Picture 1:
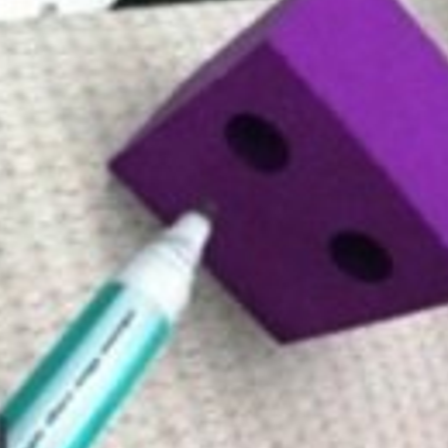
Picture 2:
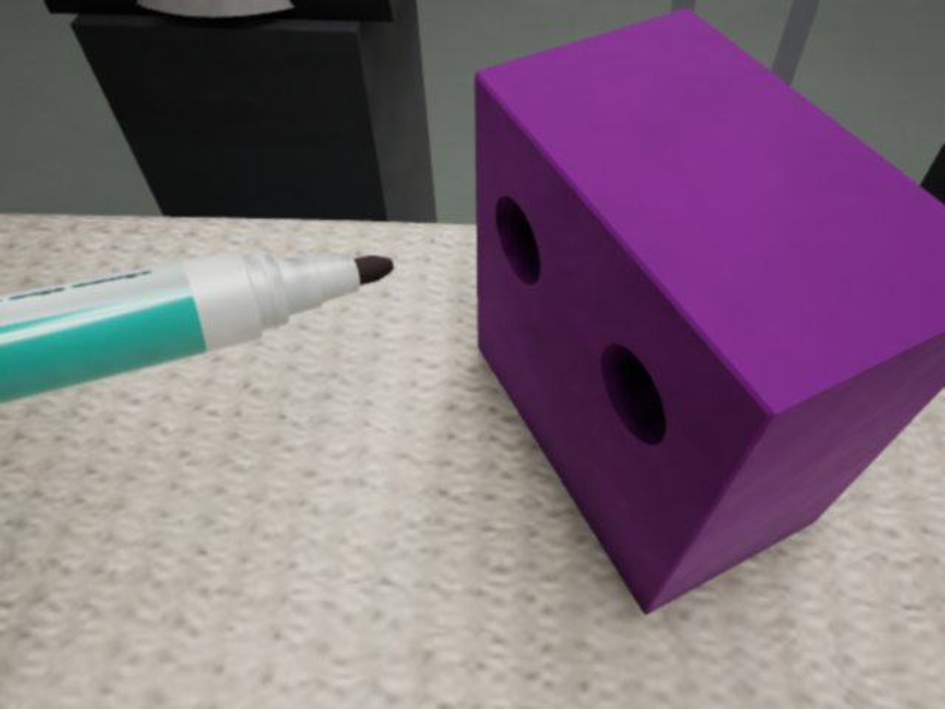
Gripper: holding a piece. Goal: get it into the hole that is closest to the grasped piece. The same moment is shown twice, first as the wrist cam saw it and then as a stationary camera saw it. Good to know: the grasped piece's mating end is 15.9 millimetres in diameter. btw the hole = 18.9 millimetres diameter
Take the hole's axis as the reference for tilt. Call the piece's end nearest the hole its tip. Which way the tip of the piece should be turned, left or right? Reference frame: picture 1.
It should be turned to the right.
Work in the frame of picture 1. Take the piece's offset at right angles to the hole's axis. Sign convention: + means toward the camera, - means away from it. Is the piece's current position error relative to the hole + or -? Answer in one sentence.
The error is +.
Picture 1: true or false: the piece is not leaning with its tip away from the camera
false
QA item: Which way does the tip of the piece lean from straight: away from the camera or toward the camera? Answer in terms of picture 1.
The tip leans 10° away from the camera.
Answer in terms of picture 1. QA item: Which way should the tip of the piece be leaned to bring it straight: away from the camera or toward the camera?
The tip should be leaned 10° toward the camera.
